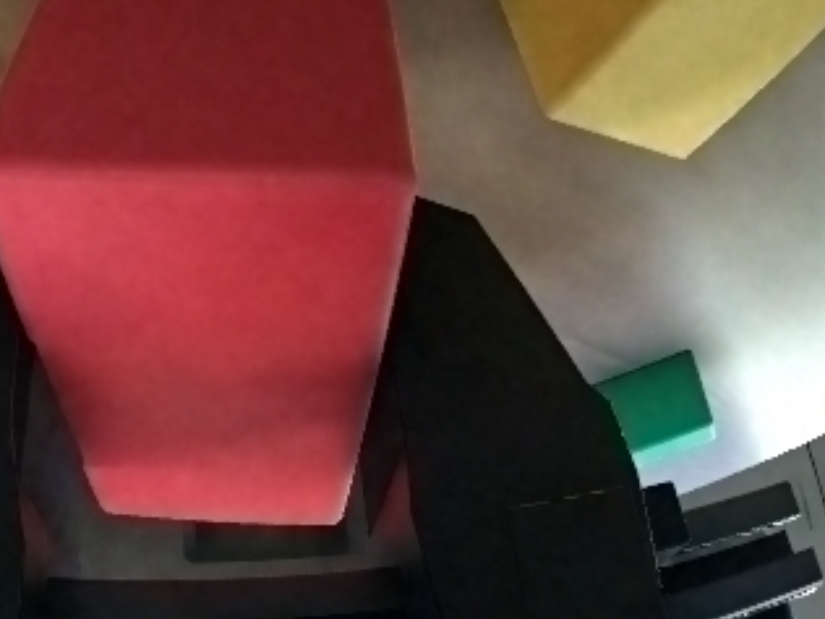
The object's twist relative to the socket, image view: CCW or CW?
CW
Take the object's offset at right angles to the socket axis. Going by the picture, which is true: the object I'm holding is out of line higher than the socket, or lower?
lower
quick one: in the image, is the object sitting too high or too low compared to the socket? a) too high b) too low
b
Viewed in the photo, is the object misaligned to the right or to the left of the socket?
Left
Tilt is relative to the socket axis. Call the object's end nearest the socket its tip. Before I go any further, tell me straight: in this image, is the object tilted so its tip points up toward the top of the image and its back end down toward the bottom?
No
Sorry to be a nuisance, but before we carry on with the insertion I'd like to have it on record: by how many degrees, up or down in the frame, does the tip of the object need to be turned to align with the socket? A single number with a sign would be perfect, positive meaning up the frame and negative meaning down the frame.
+8°
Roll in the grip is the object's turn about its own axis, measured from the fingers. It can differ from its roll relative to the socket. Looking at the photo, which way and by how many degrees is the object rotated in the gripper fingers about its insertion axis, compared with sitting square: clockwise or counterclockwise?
clockwise, 6°
